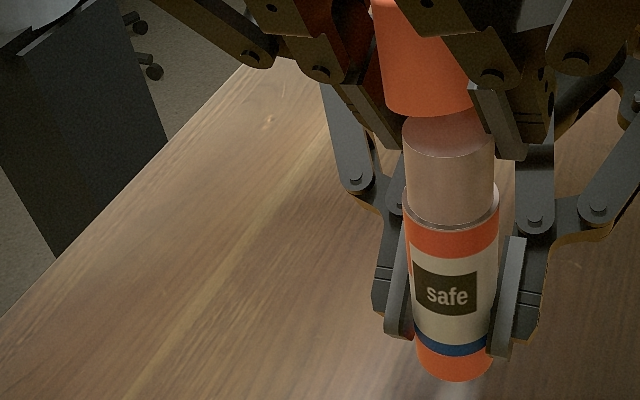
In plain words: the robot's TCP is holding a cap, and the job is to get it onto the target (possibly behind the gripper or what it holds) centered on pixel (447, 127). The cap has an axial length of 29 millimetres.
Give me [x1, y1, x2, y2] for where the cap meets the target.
[340, 0, 530, 190]
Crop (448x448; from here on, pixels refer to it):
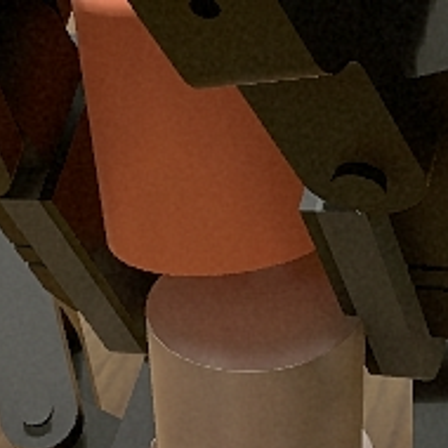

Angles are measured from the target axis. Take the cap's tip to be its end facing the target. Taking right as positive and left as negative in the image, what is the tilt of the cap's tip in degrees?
4°

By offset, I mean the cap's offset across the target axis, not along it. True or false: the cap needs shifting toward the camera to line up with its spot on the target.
True

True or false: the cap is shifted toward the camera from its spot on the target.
False

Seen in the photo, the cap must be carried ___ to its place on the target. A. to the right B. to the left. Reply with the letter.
A

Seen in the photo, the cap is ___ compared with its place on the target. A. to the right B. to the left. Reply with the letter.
B

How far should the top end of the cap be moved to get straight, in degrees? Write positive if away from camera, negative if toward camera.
-11°

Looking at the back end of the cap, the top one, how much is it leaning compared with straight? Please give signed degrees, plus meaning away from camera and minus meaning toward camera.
+11°
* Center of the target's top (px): [254, 301]
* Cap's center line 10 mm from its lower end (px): [218, 136]
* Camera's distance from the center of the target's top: 18.2 cm
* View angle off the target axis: 53°
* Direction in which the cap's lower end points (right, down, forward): [0.19, 0.84, 0.50]
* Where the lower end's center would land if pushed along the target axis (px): [230, 270]
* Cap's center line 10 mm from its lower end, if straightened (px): [225, 143]
